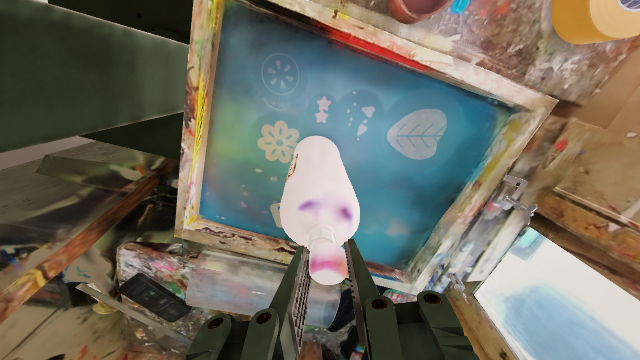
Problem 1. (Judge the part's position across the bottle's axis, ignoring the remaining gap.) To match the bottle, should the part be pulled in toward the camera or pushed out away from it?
Pushed out
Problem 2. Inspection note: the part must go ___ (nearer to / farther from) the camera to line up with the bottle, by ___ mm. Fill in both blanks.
Farther from, 4.8 mm
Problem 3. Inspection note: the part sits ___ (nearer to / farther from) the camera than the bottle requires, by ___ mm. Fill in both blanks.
Nearer to, 4.8 mm
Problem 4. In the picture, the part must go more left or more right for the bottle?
More left
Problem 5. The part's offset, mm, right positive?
4.4 mm
